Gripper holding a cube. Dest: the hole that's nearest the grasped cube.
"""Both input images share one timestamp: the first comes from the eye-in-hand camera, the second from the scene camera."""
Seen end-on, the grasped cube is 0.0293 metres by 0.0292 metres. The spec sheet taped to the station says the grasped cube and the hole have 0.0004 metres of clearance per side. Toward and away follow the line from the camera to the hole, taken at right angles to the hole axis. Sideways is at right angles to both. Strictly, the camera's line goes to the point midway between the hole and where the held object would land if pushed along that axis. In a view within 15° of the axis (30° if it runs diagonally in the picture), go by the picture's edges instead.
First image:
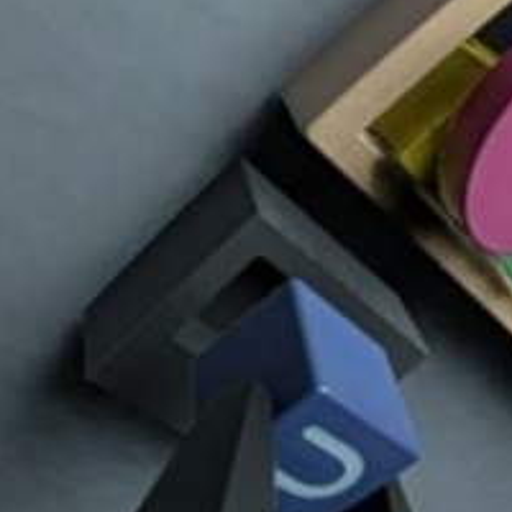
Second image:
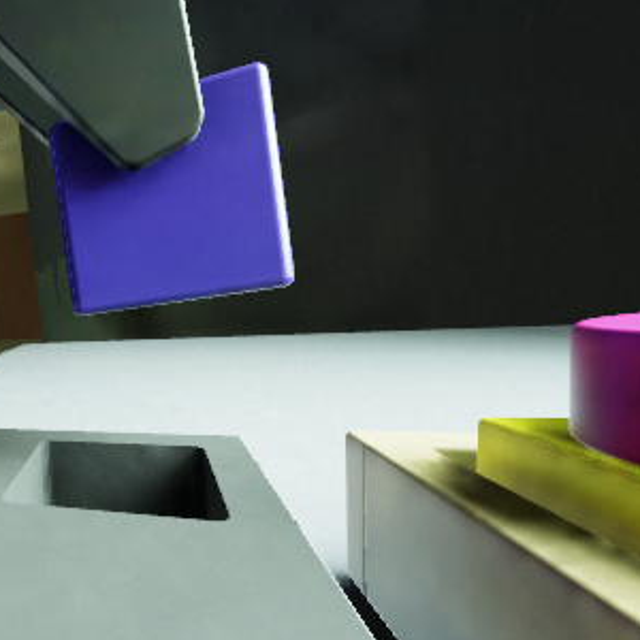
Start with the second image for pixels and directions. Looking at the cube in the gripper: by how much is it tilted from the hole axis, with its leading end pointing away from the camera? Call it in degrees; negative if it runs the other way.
-1
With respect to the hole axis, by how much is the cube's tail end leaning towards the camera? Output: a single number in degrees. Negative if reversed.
-1
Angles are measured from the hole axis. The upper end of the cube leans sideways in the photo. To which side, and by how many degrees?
Left, 5°
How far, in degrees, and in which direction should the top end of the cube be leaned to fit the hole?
5° to the right
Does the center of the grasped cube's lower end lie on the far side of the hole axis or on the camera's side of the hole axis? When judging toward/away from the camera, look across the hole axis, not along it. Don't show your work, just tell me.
far side
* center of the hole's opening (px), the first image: [258, 329]
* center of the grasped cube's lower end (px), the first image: [288, 356]
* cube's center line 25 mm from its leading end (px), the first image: [309, 451]
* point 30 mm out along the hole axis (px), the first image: [285, 416]
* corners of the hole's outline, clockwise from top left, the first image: [169, 338], [259, 253], [343, 319], [257, 394]
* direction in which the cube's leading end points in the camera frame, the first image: [-0.30, -0.60, 0.74]
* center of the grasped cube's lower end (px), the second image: [171, 302]
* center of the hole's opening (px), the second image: [112, 470]
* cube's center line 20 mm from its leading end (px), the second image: [155, 184]
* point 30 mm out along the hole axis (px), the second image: [103, 286]
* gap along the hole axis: 26.7 mm
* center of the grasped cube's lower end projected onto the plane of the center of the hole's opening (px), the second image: [177, 456]
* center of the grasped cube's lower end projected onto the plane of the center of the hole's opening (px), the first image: [262, 281]
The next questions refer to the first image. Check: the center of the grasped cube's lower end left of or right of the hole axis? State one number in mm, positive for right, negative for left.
+4.4
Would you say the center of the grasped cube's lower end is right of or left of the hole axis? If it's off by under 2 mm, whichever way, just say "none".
right
